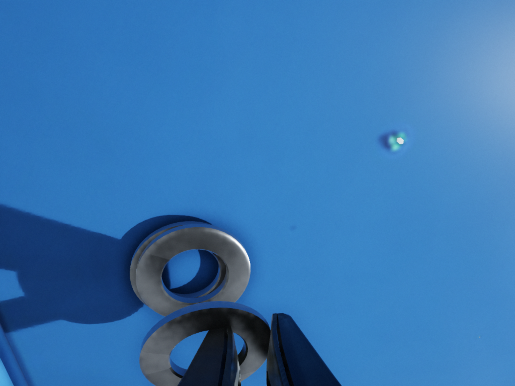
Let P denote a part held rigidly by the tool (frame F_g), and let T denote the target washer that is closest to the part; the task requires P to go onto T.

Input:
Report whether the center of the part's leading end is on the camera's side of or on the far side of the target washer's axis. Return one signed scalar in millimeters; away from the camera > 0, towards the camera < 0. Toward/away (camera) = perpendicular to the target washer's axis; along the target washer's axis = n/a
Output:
6

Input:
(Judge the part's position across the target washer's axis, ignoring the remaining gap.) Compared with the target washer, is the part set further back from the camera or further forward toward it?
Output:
Further back

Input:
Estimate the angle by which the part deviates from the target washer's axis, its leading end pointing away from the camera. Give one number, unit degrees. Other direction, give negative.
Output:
-7
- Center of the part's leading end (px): (207, 346)
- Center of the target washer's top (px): (195, 277)
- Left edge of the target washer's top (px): (135, 288)
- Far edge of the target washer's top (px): (201, 321)
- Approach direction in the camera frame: [-0.21, -0.43, 0.88]
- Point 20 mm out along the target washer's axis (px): (202, 333)
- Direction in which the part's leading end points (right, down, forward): [-0.22, -0.54, 0.81]
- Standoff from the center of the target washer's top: 18 mm
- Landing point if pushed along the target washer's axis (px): (199, 295)
